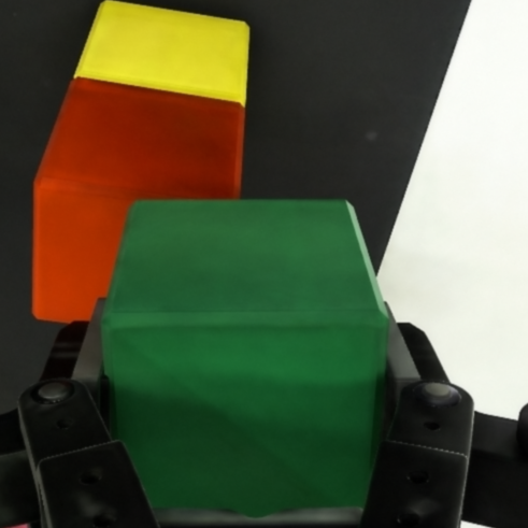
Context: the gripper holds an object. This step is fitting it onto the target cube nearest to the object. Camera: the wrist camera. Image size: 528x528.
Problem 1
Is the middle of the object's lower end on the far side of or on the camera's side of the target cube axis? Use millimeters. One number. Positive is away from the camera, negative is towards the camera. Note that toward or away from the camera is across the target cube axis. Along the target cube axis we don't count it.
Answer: -13.9
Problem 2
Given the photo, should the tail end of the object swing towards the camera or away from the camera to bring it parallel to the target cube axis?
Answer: away
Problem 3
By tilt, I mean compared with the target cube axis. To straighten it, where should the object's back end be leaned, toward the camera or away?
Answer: It should be leaned away from the camera.
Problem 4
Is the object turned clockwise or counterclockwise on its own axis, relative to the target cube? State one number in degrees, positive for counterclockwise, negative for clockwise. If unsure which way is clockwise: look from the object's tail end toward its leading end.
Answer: 8.9
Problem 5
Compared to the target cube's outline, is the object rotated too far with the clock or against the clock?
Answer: against
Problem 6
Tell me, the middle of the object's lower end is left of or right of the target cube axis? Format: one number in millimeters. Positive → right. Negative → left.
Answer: 27.9
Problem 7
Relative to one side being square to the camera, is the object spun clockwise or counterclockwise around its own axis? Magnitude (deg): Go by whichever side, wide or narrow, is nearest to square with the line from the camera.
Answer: clockwise, 2.4°
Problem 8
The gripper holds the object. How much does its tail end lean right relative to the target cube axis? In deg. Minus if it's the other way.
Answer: 1.2
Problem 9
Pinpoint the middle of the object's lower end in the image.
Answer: (241, 292)
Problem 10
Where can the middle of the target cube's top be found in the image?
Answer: (129, 270)
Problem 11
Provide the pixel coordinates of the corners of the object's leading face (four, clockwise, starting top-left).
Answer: (130, 197), (352, 197), (340, 376), (139, 379)
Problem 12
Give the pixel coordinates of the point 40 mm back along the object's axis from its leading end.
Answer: (245, 400)
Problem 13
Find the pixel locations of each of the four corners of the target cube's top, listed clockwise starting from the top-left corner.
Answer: (34, 183), (237, 212), (209, 344), (32, 321)
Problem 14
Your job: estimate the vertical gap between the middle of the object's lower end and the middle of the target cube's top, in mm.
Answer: 17.1 mm
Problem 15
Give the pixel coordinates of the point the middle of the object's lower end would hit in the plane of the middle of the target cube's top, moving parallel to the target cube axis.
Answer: (243, 243)
